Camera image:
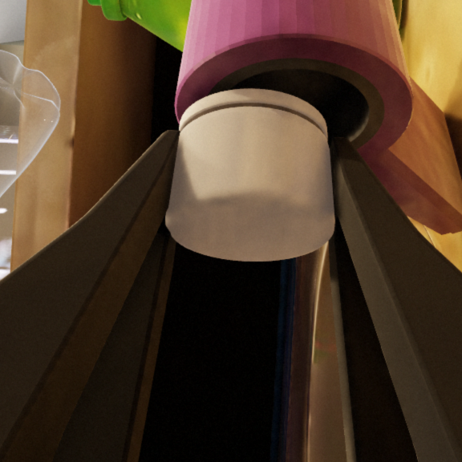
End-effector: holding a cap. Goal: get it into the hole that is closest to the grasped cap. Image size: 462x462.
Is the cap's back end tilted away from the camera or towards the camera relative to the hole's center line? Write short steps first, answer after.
Leading end at (253, 130)
20 mm back along its center line: (250, 226)
If it were straight, that would be at (249, 224)
The difference has a component of 2.5 px away from the camera
At about 2.44 px/mm, that's 2.5 / 2.44 = 1.0 mm
Its back end leans asin(1.0 / 20) = 3° that way, so its leading end points towards the camera
So: Away

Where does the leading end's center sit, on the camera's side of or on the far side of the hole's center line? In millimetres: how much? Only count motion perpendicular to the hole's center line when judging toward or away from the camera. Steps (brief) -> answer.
Leading end at (253, 130), hole at (293, 117)
Gap along the axis ≈ 2.4 mm
Pushed straight in, it lands at (253, 120)
Its miss has a component of 3.5 px away from the camera
Scale that way ≈ 2.76 px/mm
Offset = 3.5 / 2.76 = 1.3 mm
So: Far side, 1.3 mm
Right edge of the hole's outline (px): (368, 118)
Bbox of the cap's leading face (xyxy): [179, 87, 326, 164]
